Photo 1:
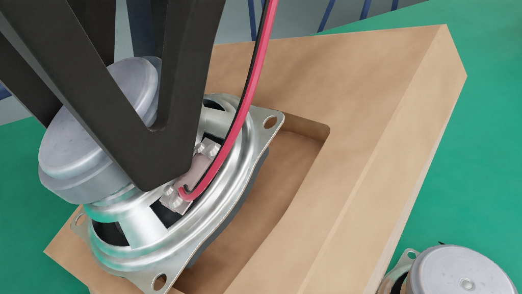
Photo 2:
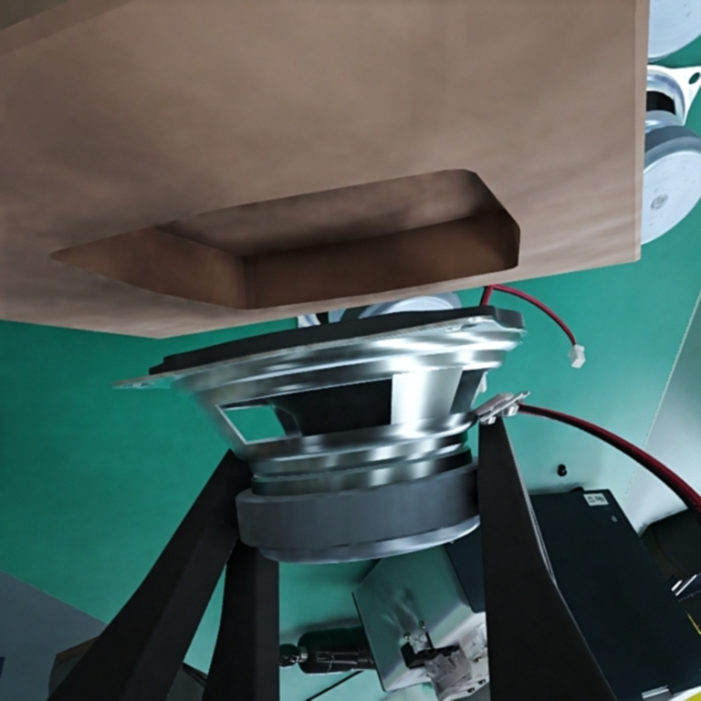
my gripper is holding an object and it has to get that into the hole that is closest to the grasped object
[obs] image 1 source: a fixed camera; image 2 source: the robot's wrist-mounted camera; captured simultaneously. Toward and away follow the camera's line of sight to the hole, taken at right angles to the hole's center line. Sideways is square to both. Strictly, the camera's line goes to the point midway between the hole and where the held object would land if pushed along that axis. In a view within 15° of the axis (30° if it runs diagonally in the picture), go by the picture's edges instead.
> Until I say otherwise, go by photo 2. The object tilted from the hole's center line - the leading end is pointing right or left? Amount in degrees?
left, 3°

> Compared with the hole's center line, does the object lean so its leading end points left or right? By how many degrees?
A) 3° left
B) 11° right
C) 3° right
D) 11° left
A

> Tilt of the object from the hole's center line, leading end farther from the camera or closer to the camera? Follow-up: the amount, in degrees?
closer, 1°

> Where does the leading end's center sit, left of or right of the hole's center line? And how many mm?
right, 3.1 mm

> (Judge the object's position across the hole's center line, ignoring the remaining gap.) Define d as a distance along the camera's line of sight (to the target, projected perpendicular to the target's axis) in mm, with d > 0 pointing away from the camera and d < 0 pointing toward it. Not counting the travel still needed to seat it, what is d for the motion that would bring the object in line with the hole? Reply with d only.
-7.2

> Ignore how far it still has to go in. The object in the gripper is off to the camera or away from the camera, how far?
Away from the camera, 7.2 mm.

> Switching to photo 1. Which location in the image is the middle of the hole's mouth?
(214, 186)

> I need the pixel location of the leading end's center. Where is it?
(174, 180)

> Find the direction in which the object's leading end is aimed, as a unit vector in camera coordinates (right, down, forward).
[0.52, 0.58, 0.62]

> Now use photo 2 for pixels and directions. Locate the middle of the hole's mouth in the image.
(319, 262)

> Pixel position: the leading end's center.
(343, 345)

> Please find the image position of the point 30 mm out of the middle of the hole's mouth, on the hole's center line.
(333, 429)

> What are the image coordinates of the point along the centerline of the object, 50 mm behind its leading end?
(382, 616)

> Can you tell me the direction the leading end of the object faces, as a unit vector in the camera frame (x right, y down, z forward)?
[-0.14, -0.99, 0.10]

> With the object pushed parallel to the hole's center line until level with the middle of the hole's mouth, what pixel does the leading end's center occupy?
(336, 270)

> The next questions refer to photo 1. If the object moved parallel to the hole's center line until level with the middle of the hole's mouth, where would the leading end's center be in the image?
(202, 205)

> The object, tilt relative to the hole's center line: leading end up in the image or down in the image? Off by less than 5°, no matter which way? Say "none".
none
